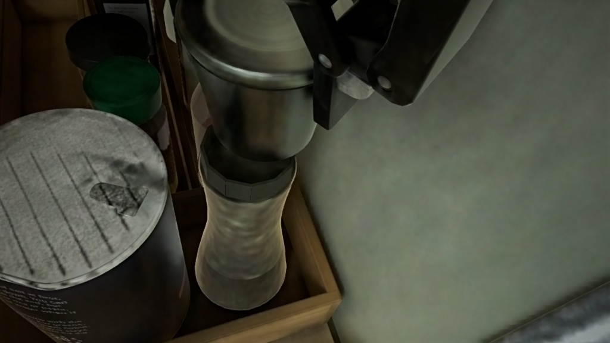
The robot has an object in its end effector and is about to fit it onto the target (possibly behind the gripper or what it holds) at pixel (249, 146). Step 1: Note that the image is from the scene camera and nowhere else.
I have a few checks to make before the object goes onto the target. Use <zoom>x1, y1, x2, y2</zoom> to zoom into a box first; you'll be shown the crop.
<zoom>100, 0, 380, 280</zoom>
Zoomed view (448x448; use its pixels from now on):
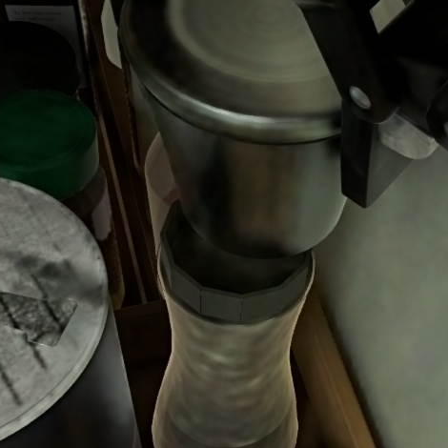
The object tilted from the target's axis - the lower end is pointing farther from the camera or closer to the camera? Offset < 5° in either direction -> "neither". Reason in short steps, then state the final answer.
If it were straight, the object would be seen about 42° from end-on
It's seen about 40° from end-on
Its back end leans 42 - 40 = 2° closer to the camera, so its lower end points farther from the camera
Answer: neither
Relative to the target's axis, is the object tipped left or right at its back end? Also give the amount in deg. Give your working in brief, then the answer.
Lower end at [262, 192]
50 mm back along its center line: [270, 53]
If it were straight, that would be at [277, 50]
The difference has a component of 7.1 px left
At about 4.31 px/mm, that's 7.1 / 4.31 = 1.6 mm
Its back end leans asin(1.6 / 50) = 2° that way, so its lower end points right
Answer: 2° left
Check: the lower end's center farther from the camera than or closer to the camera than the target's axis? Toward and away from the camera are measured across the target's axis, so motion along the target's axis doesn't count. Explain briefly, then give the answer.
Lower end at [262, 192], target at [239, 234]
Gap along the axis ≈ 4.4 mm
Pushed straight on, it lands at [261, 201]
Its miss has a component of 34.1 px farther from the camera
Scale that way ≈ 2.65 px/mm
Offset = 34.1 / 2.65 = 12.9 mm
Answer: Farther
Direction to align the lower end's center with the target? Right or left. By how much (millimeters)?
5.7 mm left
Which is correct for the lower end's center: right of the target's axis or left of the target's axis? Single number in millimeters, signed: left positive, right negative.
-5.7
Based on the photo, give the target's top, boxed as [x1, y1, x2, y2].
[160, 177, 314, 298]
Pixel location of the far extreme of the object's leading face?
[267, 133]
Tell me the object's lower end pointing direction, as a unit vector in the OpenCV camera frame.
[-0.11, 0.54, 0.83]
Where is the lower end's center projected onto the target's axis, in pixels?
[239, 224]
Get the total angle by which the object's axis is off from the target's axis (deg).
3
